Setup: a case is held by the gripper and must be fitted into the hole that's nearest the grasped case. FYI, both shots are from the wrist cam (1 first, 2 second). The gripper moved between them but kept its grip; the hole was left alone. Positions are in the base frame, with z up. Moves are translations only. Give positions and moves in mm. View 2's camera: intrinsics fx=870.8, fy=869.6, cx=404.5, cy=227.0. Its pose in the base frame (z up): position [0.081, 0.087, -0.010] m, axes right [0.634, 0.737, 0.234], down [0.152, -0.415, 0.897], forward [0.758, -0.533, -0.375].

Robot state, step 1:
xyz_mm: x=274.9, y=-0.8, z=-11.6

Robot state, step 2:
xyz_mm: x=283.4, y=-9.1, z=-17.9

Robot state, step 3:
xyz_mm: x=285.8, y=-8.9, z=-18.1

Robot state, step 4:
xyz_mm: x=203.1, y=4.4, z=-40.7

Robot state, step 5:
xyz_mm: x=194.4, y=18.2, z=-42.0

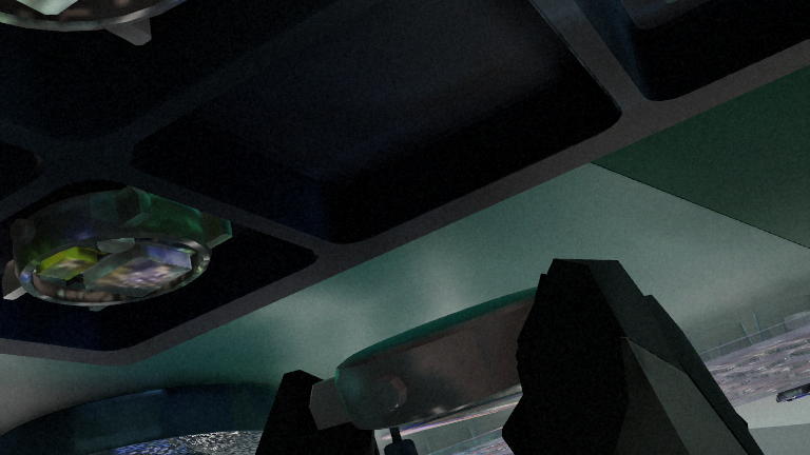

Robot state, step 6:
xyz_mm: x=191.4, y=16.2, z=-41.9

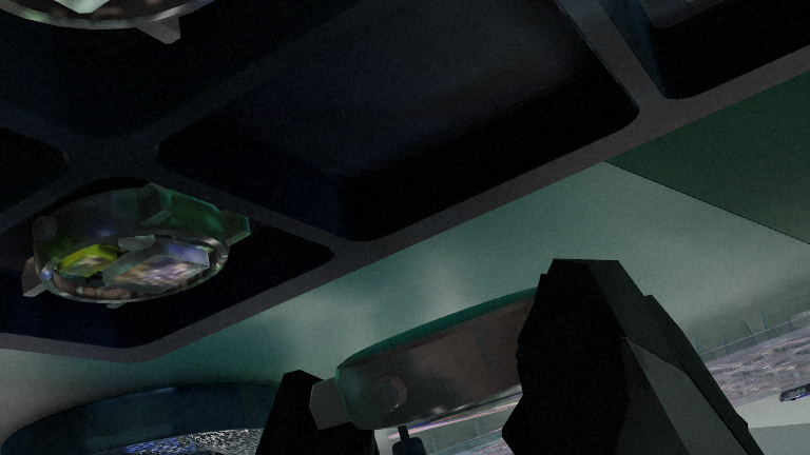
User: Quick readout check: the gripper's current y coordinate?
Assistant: 16.2

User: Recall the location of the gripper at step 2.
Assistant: x=283.4, y=-9.1, z=-17.9
